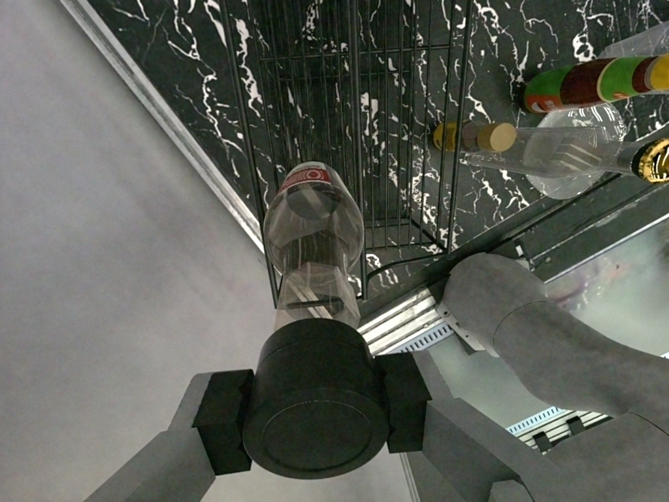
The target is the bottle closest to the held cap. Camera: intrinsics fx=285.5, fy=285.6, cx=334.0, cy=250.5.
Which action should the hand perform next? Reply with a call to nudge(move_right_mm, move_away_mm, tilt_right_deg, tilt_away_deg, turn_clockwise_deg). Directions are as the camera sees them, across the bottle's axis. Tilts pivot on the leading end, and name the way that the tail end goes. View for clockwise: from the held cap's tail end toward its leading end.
nudge(0.5, -4.5, 0, -2, 0)
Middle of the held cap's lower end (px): (315, 361)
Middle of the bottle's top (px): (316, 326)
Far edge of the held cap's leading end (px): (316, 399)
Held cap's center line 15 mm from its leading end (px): (316, 406)
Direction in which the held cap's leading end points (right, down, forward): [-0.08, -0.42, 0.90]
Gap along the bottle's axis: 10.8 mm
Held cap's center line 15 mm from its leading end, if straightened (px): (316, 405)
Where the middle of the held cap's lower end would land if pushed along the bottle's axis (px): (315, 337)
